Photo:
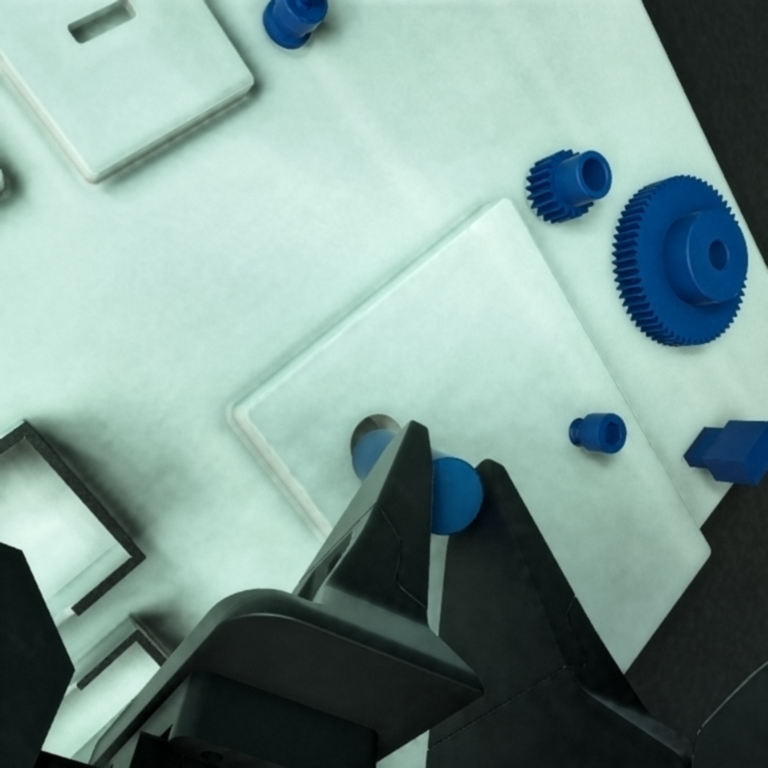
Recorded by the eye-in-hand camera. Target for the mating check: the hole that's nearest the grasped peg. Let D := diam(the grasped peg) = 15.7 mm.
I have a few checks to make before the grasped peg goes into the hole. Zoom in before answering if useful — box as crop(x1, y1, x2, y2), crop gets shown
crop(280, 280, 570, 570)
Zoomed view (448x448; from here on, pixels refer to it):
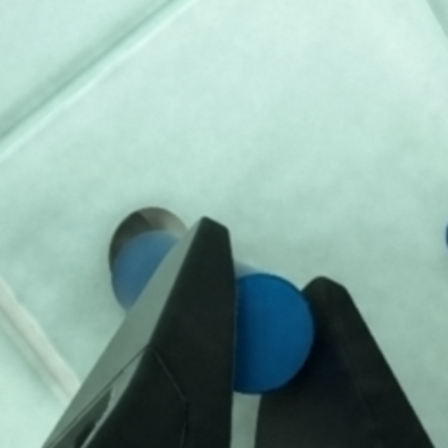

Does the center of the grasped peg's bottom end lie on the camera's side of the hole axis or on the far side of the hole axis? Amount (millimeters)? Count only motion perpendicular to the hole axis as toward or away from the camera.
Camera's side, 1 mm

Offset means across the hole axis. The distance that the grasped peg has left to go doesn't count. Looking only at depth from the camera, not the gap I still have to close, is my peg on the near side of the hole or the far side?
It's on the near side.

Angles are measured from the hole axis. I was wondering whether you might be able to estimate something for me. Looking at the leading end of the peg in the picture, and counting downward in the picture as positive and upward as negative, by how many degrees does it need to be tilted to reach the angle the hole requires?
+6°

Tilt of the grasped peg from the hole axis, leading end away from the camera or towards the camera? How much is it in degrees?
Away, 12°

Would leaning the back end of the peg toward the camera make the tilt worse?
Yes

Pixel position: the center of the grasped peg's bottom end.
[155, 275]

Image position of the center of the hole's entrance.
[152, 255]

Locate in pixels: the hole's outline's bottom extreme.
[146, 303]

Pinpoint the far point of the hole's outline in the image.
[194, 261]

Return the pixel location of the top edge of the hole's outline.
[159, 207]

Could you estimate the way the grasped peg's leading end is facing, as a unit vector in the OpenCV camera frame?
[-0.28, -0.05, 0.96]

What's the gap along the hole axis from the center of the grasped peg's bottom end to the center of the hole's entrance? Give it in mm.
4 mm

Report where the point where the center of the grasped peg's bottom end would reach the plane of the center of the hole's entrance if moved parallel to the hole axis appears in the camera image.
[143, 273]

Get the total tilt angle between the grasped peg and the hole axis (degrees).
13°
